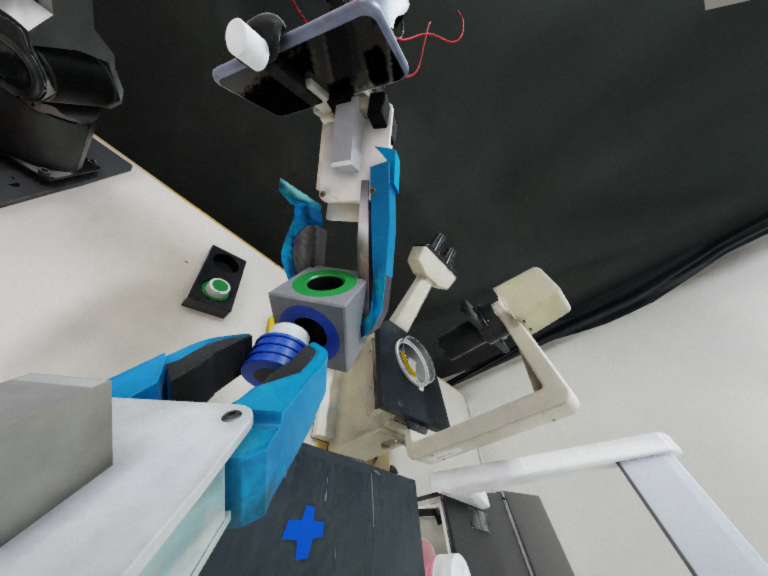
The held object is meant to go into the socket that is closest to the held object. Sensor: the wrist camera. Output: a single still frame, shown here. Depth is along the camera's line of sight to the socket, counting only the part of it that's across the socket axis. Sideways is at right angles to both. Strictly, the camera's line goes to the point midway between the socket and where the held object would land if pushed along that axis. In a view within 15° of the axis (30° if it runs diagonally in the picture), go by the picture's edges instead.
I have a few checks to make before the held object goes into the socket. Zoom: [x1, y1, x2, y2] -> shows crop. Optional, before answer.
[230, 260, 360, 390]
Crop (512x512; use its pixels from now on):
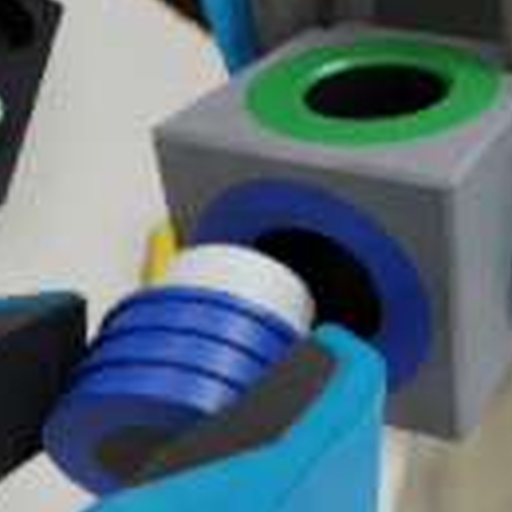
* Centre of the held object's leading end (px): [239, 294]
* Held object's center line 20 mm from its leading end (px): [202, 374]
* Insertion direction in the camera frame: [0.27, -0.42, 0.86]
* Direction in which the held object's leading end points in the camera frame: [0.05, -0.62, 0.78]
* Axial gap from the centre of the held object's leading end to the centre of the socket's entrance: 8.6 mm
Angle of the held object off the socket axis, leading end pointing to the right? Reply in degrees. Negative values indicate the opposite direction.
-18
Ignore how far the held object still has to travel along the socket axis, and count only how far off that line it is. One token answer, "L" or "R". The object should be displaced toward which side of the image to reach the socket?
R
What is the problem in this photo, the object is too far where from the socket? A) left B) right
A
